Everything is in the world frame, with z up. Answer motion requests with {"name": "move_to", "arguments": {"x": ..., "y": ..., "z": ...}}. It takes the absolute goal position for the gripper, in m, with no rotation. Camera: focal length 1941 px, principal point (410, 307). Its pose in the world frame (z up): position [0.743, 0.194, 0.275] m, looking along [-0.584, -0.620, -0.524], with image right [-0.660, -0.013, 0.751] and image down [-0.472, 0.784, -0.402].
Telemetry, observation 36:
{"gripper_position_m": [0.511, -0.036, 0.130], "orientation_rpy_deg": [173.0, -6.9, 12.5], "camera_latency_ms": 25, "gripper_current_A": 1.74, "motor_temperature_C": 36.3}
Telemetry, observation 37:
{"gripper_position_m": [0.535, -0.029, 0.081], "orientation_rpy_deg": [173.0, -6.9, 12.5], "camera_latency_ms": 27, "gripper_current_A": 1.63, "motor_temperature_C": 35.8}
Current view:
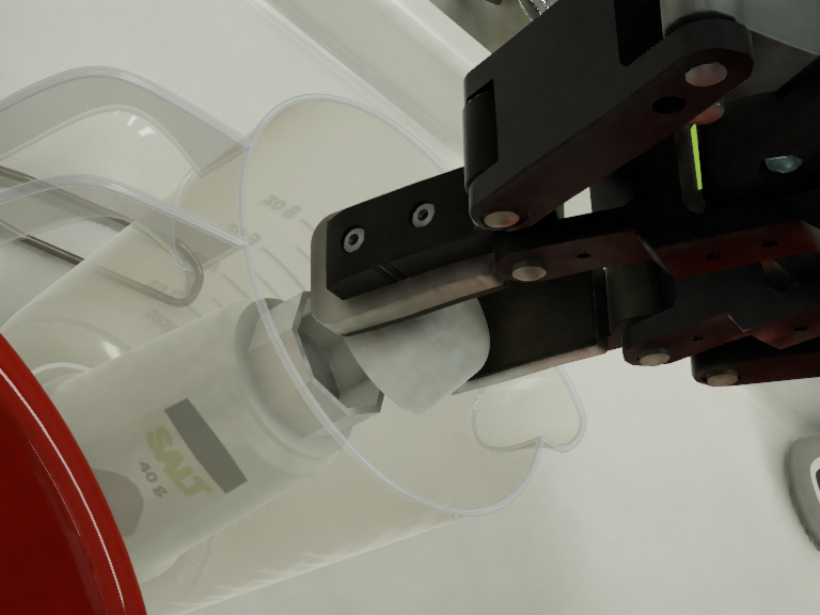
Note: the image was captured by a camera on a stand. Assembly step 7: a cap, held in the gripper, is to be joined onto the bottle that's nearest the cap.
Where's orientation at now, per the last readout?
[173.0, -6.9, 12.5]
